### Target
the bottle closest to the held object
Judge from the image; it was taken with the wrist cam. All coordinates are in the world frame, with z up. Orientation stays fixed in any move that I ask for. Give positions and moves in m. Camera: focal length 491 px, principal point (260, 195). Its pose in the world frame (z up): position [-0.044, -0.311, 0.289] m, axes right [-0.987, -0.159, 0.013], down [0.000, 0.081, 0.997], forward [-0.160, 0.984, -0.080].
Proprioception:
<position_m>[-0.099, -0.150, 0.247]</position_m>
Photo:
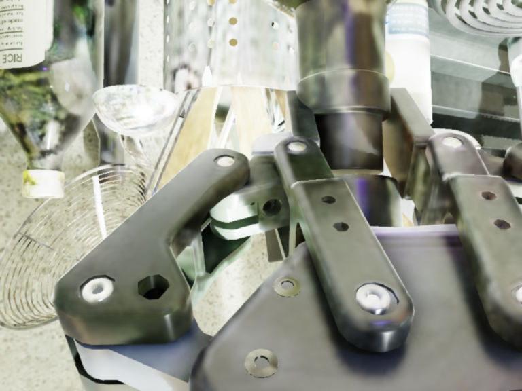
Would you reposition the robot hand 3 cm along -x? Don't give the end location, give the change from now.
[-0.030, 0.000, 0.000]
